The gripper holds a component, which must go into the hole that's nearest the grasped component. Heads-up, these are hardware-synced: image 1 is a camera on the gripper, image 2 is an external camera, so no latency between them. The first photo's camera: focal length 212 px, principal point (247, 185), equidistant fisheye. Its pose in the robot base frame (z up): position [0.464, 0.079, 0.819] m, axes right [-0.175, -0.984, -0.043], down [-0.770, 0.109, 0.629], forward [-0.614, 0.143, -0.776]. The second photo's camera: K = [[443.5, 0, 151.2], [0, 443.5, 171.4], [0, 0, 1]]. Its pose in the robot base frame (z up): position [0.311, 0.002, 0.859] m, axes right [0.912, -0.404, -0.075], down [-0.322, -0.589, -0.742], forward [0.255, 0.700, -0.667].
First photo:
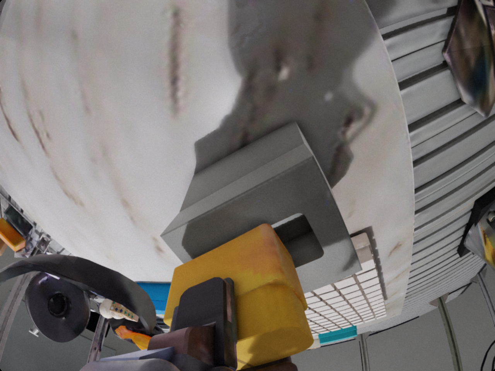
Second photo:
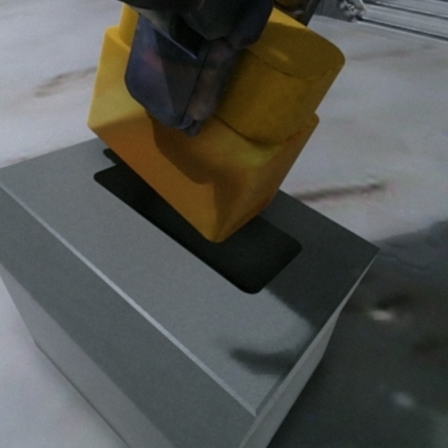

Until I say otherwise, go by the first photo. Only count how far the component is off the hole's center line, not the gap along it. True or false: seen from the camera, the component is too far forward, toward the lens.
False
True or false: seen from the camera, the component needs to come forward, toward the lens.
True
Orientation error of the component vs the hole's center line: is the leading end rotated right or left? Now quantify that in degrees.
12 degrees left
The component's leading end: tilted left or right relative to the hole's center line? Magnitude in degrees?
12 degrees left
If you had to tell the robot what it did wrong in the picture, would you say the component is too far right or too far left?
I'd say it's too far left.
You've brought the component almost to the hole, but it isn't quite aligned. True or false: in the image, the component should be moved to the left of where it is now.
False
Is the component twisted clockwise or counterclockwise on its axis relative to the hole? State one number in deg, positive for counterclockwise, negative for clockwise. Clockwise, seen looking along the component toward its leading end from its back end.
-1
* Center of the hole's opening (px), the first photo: (262, 256)
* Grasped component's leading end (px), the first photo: (231, 266)
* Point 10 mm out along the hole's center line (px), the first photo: (261, 268)
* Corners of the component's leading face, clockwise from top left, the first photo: (171, 269), (267, 220), (293, 258), (204, 298)
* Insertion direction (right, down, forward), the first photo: [0.13, -0.36, 0.92]
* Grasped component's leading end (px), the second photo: (175, 161)
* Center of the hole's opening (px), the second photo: (194, 209)
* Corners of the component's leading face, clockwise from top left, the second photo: (81, 122), (146, 97), (273, 202), (214, 247)
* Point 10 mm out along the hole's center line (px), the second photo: (202, 185)
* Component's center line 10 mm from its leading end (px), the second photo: (184, 140)
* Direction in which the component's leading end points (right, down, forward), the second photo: [-0.23, 0.69, 0.69]
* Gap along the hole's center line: 8 mm
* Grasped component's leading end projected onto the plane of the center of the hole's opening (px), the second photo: (171, 179)
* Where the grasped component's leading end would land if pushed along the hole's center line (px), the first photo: (233, 257)
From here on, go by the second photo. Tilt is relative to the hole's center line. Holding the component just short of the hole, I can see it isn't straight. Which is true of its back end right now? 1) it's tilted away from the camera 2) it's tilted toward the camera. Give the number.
2
